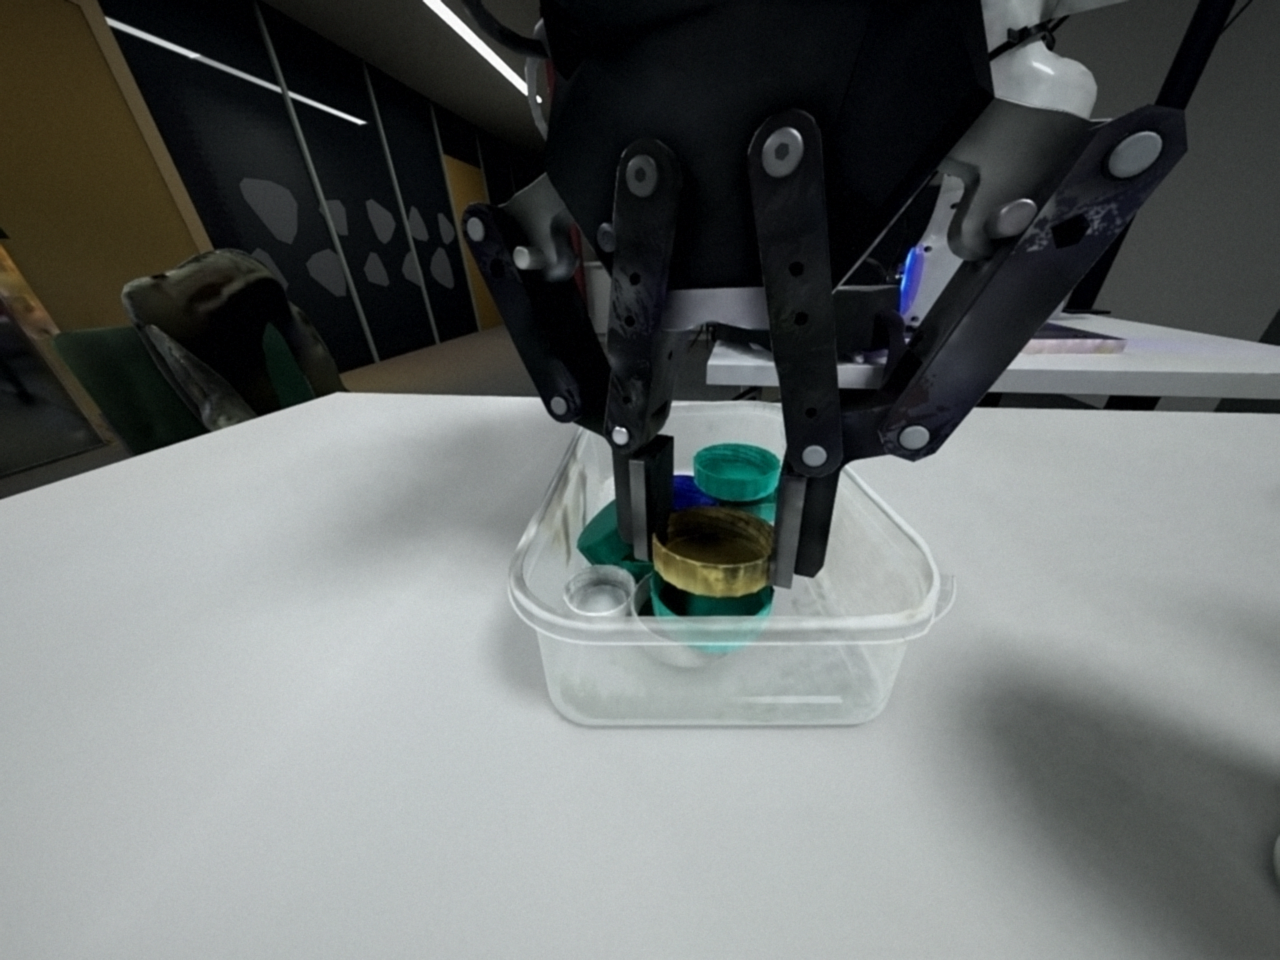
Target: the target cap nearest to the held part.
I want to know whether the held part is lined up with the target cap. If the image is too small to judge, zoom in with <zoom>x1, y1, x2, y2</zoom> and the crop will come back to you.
<zoom>560, 410, 820, 670</zoom>
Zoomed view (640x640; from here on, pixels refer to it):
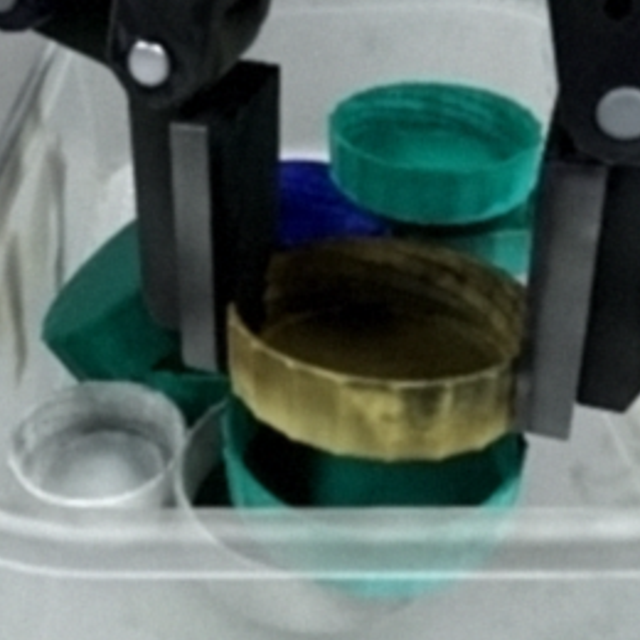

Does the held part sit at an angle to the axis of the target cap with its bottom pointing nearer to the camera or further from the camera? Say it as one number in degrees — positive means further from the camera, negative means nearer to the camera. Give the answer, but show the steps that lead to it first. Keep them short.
If it were straight, the held part would be seen about 51° from end-on
It's seen about 58° from end-on
Its upper end leans 58 - 51 = 7° further from the camera, so its bottom points nearer to the camera
So: -7

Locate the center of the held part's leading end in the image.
[375, 374]

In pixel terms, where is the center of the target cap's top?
[373, 421]

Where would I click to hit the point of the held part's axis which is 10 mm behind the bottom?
[380, 307]

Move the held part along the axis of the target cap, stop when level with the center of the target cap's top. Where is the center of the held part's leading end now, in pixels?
[373, 422]

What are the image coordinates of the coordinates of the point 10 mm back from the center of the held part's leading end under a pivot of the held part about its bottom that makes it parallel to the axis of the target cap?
[378, 312]
